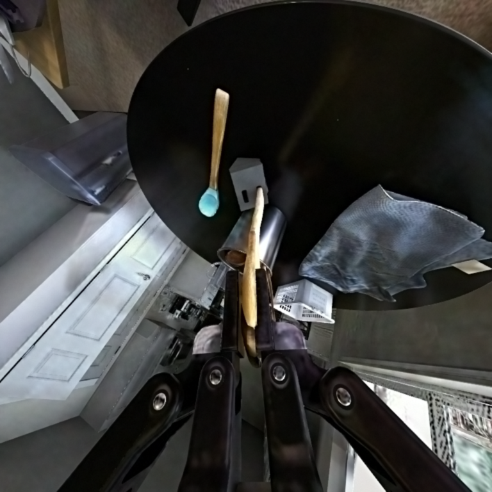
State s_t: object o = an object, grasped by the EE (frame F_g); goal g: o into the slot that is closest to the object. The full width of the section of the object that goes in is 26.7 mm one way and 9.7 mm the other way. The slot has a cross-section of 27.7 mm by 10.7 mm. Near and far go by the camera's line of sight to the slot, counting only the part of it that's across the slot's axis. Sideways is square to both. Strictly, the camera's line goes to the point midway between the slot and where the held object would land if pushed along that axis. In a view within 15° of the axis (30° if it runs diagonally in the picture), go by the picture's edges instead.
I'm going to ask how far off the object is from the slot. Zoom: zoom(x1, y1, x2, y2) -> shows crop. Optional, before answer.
zoom(200, 170, 300, 270)
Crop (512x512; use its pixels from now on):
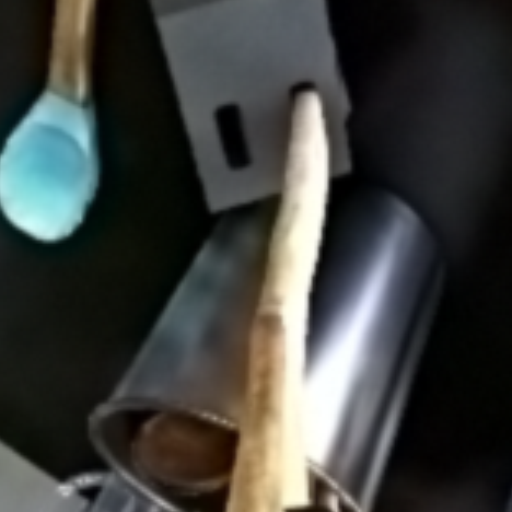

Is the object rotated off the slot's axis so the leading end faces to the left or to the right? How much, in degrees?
8.2° right

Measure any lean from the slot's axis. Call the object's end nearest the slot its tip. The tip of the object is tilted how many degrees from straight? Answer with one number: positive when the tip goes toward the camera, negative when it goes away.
-14.1°

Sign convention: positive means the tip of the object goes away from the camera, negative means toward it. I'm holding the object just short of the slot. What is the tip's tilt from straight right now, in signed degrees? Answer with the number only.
14.1

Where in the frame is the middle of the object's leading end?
(311, 124)

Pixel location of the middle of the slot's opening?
(307, 115)

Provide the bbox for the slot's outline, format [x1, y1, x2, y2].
[290, 81, 324, 148]

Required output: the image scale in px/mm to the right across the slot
2.6

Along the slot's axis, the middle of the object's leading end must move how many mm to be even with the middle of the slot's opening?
Unclear from this far: about 0 to 32 mm. A closer look would settle it.

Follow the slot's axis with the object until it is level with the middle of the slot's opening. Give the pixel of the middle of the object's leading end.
(306, 116)

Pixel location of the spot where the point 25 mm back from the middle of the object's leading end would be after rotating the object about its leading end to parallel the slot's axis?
(326, 148)
